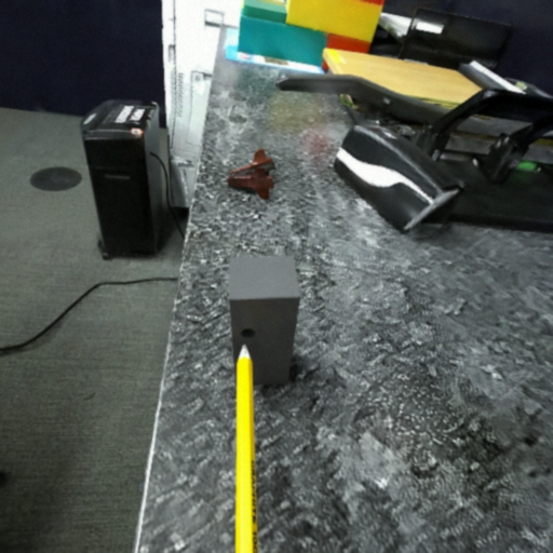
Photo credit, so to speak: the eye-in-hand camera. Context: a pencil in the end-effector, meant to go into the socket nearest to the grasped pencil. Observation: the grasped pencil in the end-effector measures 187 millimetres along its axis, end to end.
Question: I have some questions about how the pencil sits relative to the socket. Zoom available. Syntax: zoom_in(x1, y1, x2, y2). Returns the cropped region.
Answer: zoom_in(180, 290, 290, 400)
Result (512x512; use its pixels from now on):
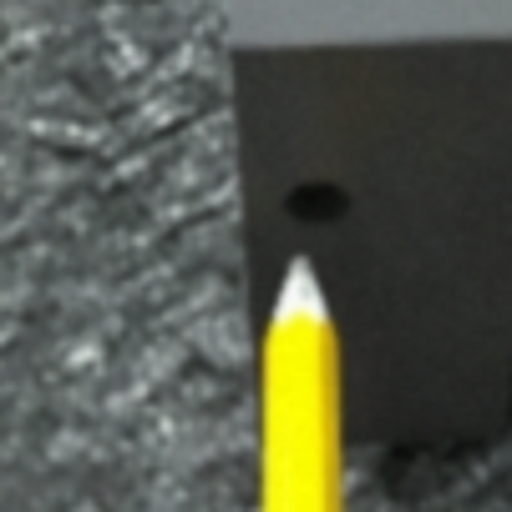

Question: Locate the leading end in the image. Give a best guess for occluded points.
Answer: [300, 259]

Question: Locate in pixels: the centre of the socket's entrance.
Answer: [318, 203]

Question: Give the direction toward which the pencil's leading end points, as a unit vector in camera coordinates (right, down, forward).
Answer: [-0.08, -0.64, 0.76]

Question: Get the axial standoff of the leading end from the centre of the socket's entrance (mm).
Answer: 4.8 mm

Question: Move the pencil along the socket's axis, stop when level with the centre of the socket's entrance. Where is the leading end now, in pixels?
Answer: [299, 224]

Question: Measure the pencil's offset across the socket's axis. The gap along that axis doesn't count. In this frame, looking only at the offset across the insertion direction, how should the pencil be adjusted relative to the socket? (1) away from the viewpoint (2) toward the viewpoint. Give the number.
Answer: 2

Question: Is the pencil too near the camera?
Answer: No

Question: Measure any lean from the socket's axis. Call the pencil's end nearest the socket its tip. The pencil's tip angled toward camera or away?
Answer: away

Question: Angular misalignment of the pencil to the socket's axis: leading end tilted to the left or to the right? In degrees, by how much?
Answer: 0 degrees
